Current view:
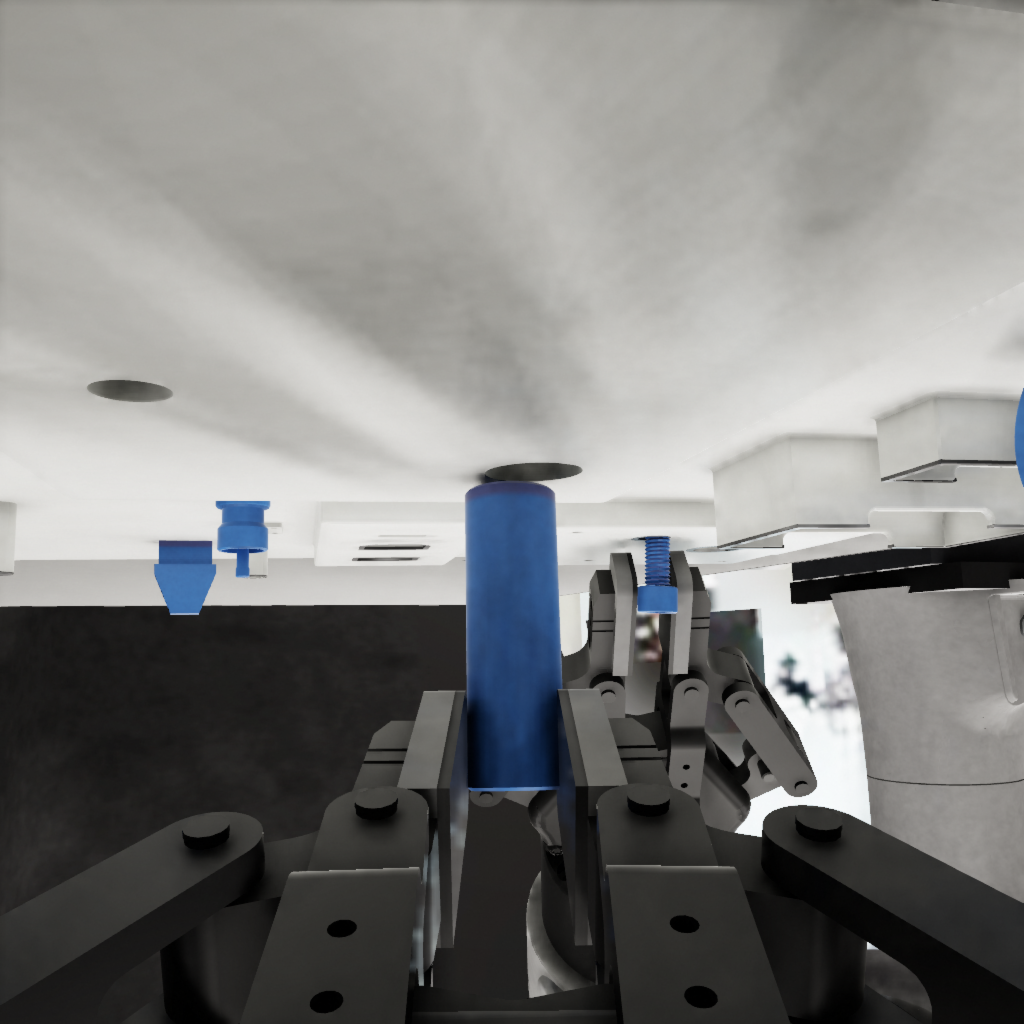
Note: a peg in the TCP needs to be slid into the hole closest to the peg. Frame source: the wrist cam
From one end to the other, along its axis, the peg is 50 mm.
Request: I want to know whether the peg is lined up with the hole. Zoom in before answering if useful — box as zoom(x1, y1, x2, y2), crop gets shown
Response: zoom(220, 410, 680, 870)
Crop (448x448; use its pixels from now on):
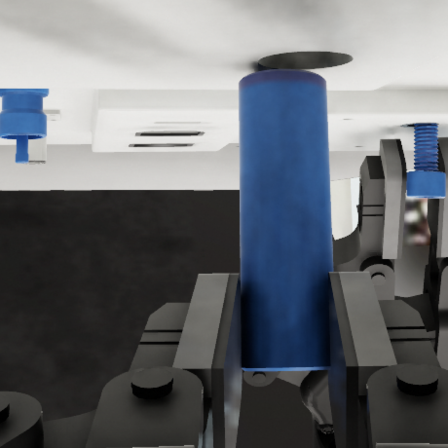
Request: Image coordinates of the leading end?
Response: (282, 80)
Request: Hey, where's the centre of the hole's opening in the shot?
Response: (305, 61)
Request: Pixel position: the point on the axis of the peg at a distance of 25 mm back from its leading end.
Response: (284, 218)
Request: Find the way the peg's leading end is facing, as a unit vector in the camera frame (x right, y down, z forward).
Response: [-0.02, -0.97, 0.26]
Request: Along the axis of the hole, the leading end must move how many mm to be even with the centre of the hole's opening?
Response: 2.9 mm
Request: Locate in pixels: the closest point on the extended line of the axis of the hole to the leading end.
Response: (306, 77)
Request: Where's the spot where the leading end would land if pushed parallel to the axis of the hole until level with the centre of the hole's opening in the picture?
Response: (281, 65)
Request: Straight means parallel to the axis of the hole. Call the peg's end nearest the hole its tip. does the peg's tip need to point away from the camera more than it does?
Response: no
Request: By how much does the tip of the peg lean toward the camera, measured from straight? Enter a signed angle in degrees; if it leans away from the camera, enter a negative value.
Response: -6°
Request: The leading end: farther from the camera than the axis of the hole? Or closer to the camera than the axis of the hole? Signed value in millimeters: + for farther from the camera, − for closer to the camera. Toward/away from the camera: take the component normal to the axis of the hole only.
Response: +3.1
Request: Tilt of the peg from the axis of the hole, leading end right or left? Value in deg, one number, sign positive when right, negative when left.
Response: +1
